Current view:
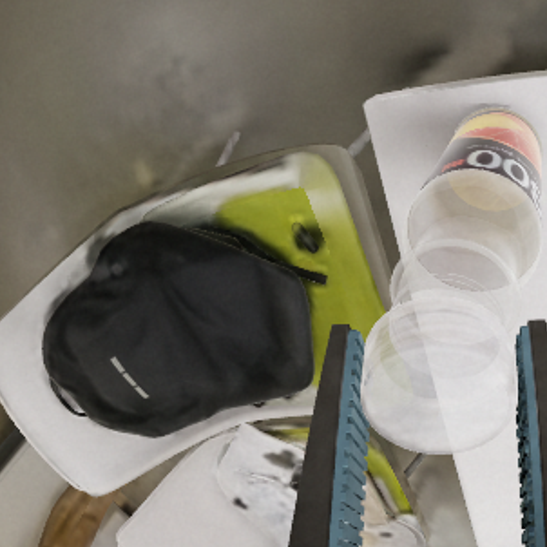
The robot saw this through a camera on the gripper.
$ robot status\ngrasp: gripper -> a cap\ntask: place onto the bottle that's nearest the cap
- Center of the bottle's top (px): (445, 330)
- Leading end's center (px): (439, 356)
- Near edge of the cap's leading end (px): (457, 294)
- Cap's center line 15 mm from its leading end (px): (439, 393)
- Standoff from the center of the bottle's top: 5.8 mm
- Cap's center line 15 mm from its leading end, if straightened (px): (428, 393)
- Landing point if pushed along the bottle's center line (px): (443, 343)
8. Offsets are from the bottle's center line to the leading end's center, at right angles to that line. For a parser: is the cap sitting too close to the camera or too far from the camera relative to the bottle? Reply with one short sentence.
It is too far from the camera.
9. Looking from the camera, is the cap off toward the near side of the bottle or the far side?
Far side
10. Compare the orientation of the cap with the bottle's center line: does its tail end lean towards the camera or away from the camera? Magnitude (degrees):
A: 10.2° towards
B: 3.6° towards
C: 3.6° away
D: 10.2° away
B
